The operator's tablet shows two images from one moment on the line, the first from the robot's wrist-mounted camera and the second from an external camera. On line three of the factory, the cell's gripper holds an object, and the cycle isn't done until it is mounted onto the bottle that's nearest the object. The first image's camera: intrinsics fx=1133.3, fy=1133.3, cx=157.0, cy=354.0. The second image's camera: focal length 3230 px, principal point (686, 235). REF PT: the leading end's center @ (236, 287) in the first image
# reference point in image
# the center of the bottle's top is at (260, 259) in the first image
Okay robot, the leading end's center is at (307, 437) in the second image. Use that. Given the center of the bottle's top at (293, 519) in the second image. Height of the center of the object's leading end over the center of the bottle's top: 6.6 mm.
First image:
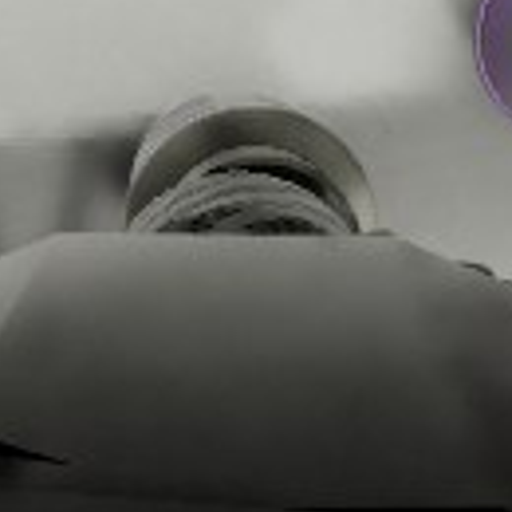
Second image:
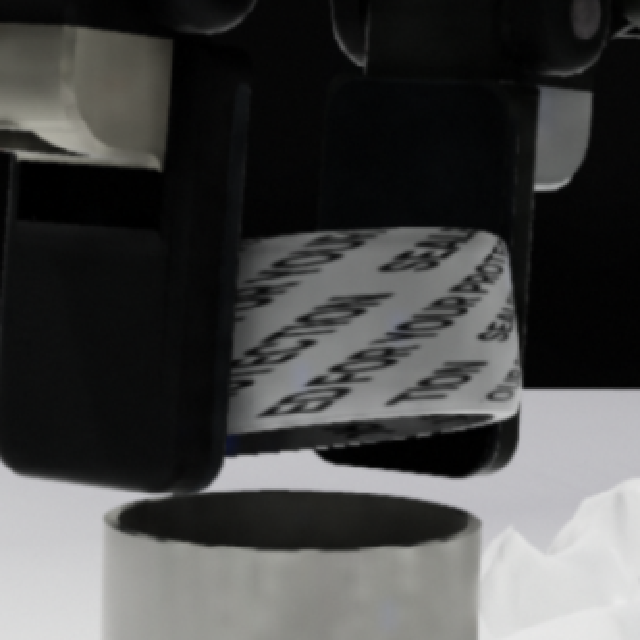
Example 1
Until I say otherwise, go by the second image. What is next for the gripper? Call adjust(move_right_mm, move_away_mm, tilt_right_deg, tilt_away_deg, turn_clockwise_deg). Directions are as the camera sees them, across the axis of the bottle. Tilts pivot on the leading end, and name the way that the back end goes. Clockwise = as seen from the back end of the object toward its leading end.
adjust(-1.0, -5.2, 7, -12, 0)
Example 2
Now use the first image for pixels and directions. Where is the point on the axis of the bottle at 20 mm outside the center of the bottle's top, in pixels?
(272, 286)
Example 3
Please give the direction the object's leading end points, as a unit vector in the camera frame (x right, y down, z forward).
[0.05, -0.49, 0.87]
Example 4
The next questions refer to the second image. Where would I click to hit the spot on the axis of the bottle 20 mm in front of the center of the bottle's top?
(299, 295)
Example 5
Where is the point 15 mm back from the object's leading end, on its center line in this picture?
(290, 274)
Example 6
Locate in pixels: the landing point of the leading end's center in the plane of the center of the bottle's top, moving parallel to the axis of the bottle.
(305, 509)
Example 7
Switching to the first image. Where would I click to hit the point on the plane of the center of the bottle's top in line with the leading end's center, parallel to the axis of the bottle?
(233, 278)
